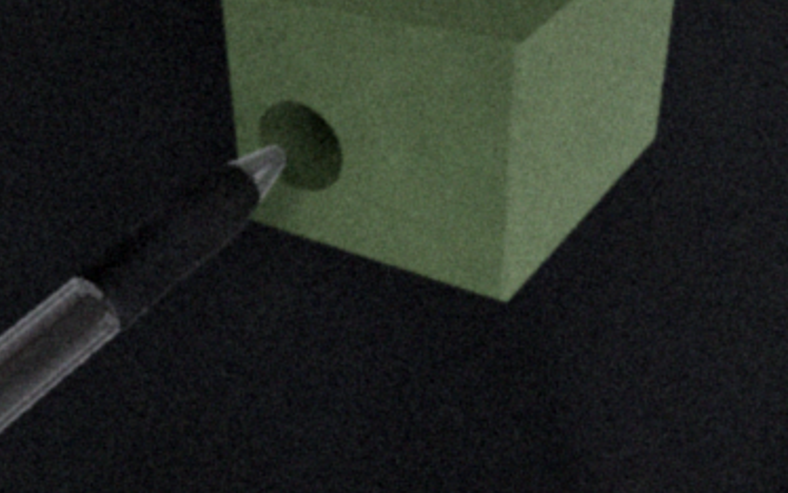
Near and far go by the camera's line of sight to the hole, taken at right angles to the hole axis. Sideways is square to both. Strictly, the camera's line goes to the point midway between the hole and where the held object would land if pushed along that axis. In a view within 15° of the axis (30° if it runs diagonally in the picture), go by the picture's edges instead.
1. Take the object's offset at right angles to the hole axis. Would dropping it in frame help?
Yes
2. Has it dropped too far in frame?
No
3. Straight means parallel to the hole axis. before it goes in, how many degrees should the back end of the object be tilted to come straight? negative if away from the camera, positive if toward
+9°
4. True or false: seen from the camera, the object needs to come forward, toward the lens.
True
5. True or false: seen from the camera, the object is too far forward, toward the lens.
False
